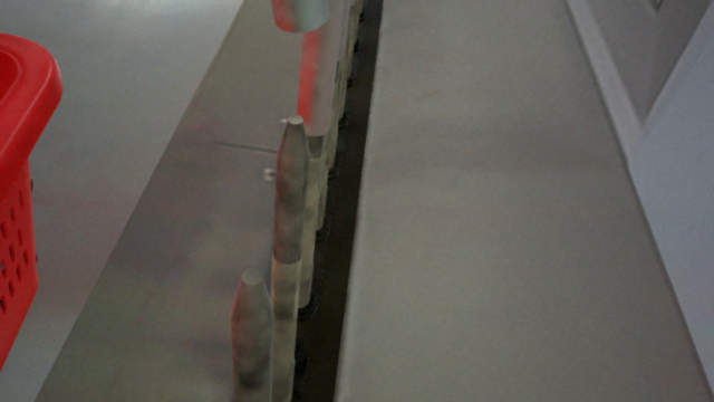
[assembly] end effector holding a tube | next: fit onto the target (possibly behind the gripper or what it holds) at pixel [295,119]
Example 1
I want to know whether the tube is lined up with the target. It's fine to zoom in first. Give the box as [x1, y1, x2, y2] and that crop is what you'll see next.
[200, 0, 420, 220]
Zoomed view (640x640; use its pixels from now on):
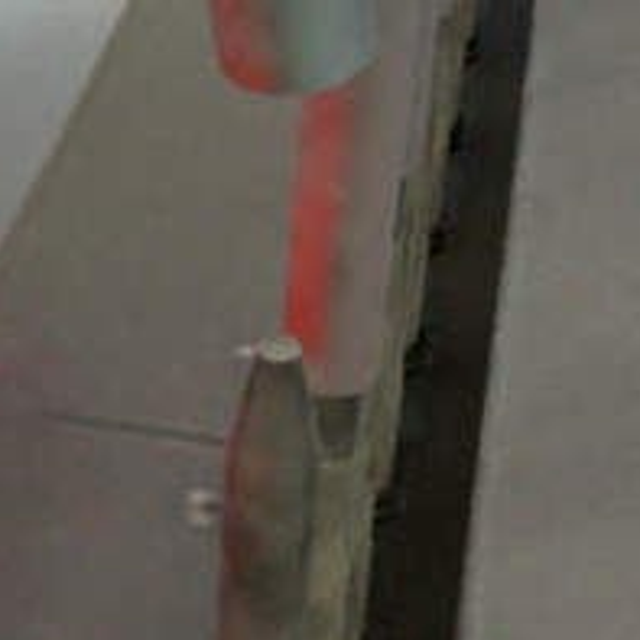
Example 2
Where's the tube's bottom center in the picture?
(296, 48)
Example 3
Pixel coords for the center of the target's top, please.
(278, 347)
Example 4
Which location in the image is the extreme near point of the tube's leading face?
(295, 96)
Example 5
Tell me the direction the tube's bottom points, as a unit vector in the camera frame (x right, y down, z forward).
[0.07, 0.63, 0.77]
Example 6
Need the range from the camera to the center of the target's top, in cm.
15.2 cm
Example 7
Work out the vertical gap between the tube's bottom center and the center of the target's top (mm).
28.0 mm
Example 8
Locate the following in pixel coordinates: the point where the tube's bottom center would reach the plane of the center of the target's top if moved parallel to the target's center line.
(278, 347)
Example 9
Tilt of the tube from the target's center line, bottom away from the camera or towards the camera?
away
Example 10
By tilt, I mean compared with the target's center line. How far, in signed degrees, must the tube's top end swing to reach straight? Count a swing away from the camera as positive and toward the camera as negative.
+6.0°
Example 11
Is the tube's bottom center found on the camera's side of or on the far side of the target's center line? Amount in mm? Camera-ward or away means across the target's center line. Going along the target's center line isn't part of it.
0.0 mm
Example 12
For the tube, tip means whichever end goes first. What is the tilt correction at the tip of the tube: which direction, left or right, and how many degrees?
Left, 10.9°
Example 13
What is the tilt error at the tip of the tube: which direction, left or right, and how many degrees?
Right, 10.9°
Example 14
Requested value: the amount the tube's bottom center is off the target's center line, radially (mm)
0.1 mm
